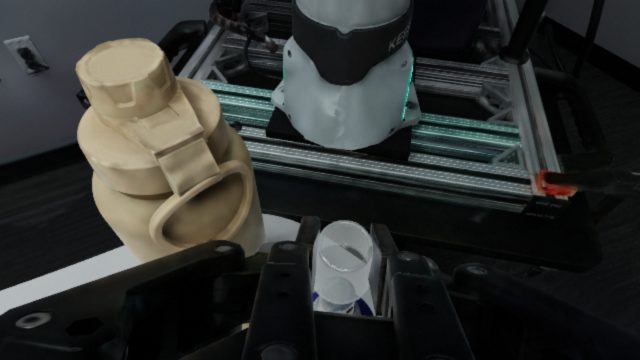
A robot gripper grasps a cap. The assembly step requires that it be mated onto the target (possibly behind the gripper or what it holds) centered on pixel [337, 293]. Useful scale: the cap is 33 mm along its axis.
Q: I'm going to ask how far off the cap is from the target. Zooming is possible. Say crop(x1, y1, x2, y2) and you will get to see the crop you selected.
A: crop(250, 200, 410, 360)
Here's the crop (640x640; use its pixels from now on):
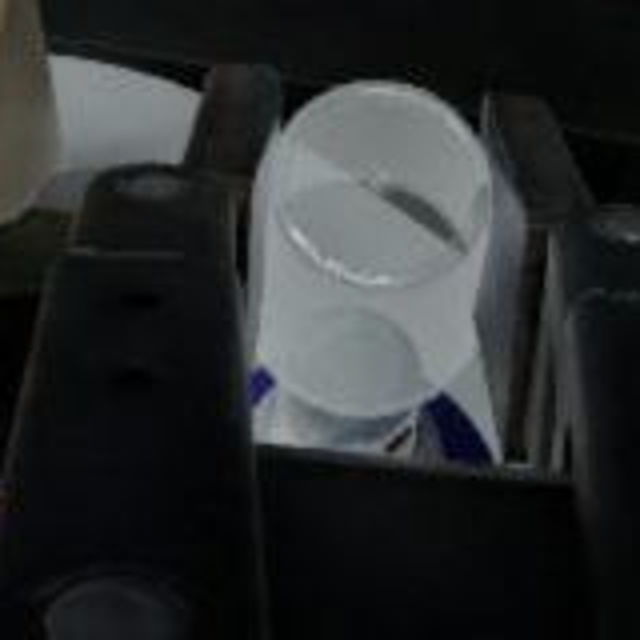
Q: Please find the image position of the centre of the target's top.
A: [350, 373]
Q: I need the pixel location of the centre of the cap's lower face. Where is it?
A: [361, 291]
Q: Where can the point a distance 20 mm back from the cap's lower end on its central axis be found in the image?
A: [372, 229]
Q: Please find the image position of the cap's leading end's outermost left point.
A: [239, 273]
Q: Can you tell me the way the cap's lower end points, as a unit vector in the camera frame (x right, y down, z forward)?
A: [-0.01, 0.52, 0.85]
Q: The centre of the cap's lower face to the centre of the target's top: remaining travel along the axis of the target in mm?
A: 18.3 mm
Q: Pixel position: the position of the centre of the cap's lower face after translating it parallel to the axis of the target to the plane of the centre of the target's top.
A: [353, 357]
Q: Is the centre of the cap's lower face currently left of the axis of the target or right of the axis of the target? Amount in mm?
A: 0.1 mm right
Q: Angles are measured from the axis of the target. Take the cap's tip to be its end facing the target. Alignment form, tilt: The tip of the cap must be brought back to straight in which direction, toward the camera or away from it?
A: The tip must be brought back 7.4° toward the camera.
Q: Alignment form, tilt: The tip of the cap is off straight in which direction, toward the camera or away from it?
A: The tip is off straight by 7.4° away from the camera.
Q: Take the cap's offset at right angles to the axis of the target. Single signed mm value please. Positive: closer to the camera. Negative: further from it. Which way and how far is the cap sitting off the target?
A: -1.9
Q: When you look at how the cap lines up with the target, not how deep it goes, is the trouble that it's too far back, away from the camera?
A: Yes
